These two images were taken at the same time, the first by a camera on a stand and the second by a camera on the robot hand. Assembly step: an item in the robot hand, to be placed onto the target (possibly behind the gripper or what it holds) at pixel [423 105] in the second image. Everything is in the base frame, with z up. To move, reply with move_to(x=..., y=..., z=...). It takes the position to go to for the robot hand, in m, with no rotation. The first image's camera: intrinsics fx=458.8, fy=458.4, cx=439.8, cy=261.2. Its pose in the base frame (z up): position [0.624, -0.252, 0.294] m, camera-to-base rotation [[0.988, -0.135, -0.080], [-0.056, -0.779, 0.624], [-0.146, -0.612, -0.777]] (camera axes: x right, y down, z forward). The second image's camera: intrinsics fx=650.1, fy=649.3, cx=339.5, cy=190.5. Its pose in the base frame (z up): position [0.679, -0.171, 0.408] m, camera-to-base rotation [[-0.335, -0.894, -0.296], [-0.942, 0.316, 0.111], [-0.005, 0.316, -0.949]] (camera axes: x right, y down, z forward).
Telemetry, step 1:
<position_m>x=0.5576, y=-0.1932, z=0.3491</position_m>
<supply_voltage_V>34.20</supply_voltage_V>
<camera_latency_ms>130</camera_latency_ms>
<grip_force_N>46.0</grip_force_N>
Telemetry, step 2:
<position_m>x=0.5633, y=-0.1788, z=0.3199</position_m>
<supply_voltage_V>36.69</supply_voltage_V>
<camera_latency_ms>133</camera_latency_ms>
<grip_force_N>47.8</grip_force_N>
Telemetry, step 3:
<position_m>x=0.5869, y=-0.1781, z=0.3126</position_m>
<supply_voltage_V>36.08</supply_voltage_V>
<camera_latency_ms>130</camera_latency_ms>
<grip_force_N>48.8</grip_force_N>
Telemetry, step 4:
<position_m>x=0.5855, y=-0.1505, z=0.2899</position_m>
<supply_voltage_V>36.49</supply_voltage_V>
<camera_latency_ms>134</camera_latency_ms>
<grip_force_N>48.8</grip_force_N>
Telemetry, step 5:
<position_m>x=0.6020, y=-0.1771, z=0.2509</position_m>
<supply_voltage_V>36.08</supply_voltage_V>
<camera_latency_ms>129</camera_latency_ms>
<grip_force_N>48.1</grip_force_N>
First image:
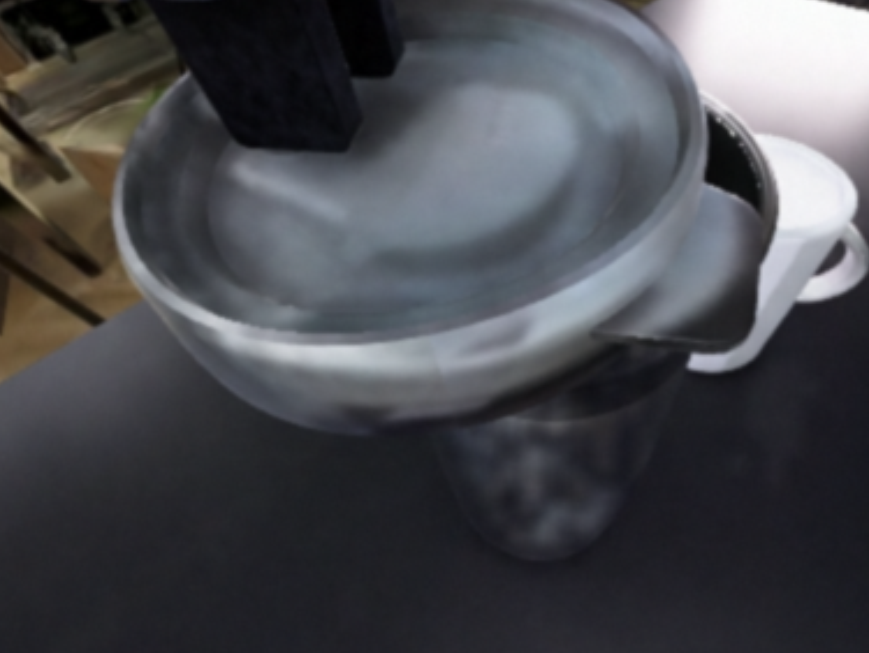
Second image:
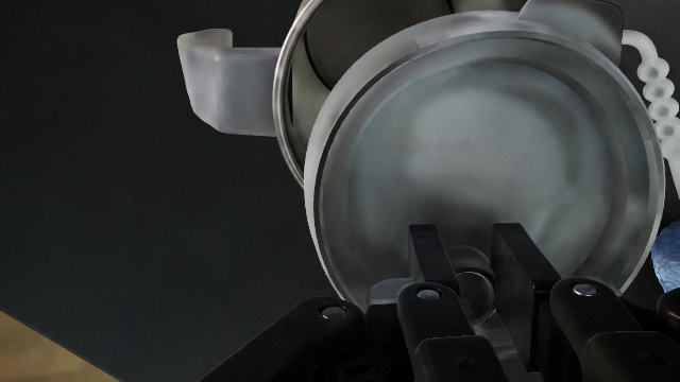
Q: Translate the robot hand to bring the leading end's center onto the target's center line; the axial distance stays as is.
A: move_to(x=0.6267, y=-0.1710, z=0.2509)
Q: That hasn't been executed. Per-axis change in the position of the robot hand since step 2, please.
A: x=0.0387, y=0.0017, z=-0.0690
